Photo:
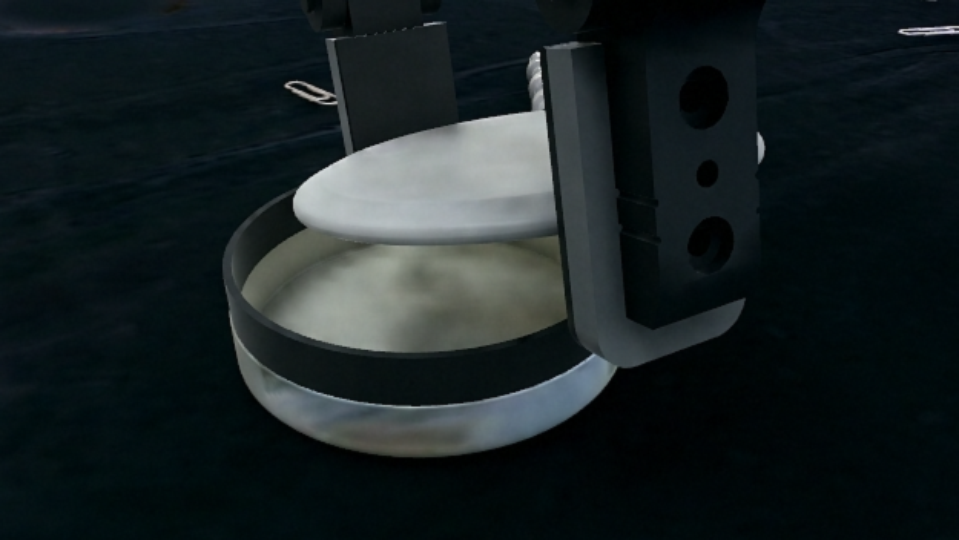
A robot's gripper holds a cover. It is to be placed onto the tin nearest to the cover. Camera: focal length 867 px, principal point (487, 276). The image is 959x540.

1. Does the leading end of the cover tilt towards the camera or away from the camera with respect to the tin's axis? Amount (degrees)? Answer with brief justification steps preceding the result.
If it were straight, the cover would be seen about 66° from end-on
It's seen about 77° from end-on
Its top leans 77 - 66 = 11° away from the camera, so its leading end points towards the camera
Answer: towards, 11°

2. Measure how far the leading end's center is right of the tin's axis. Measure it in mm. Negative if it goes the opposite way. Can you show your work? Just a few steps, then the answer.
Leading end at (524, 172), tin at (428, 239)
Gap along the axis ≈ 18.1 mm
Pushed straight on, it lands at (523, 270)
Its miss has a component of 93.8 px right
Scale that way ≈ 5.65 px/mm
Offset = 93.8 / 5.65 = 16.6 mm
Answer: 16.6

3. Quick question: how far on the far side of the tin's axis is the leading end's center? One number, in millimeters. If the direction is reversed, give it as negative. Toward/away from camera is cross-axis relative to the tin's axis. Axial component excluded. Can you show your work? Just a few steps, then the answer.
Leading end at (524, 172), tin at (428, 239)
Gap along the axis ≈ 18.1 mm
Pushed straight on, it lands at (523, 270)
Its miss has a component of 32.3 px towards the camera
Scale that way ≈ 2.78 px/mm
Offset = 32.3 / 2.78 = 11.6 mm
Answer: -11.6

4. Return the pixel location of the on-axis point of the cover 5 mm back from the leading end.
(520, 142)

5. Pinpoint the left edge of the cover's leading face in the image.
(299, 204)

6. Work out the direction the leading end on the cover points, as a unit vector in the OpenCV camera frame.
[0.14, 0.93, 0.33]

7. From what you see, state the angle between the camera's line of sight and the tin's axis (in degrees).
62°

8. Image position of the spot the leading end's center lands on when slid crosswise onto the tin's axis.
(424, 146)

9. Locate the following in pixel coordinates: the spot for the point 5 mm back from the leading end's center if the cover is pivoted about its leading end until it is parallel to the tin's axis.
(524, 143)
